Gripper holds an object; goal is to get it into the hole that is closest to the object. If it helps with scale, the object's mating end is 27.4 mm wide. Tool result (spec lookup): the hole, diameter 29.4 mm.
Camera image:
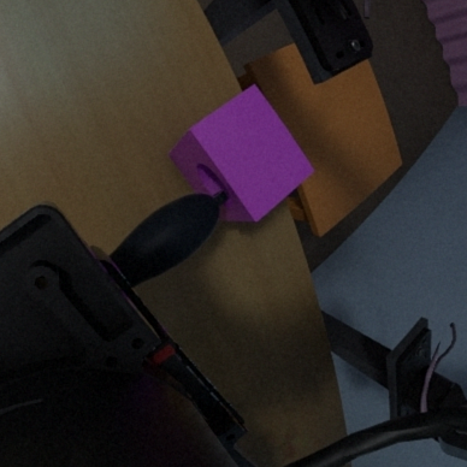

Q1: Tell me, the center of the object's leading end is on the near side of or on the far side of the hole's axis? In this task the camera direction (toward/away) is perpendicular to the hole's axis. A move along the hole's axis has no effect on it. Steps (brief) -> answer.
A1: Leading end at [225, 193], hole at [214, 185]
Gap along the axis ≈ 0.7 mm
Pushed straight in, it lands at [226, 192]
Its miss has a component of 5.5 px to the near side
Scale that way ≈ 0.57 px/mm
Offset = 5.5 / 0.57 = 9.6 mm
Final answer: Near side
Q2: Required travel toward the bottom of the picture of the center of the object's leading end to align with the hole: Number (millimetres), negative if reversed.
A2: -6.9
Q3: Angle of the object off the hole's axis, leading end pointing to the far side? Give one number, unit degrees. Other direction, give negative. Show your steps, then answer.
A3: If it were straight, the object would be seen about 72° from end-on
It's seen about 70° from end-on
Its rear end leans 72 - 70 = 2° to the near side, so its leading end points to the far side
Final answer: 2
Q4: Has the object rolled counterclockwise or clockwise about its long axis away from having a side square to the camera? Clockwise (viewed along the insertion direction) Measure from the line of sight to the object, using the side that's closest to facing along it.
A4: Clockwise
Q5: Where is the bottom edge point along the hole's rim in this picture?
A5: [230, 207]
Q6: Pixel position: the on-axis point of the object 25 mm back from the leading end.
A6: [187, 222]
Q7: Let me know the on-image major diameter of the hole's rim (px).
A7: 55
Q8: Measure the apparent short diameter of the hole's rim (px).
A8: 16
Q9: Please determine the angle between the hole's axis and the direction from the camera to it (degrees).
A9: 73
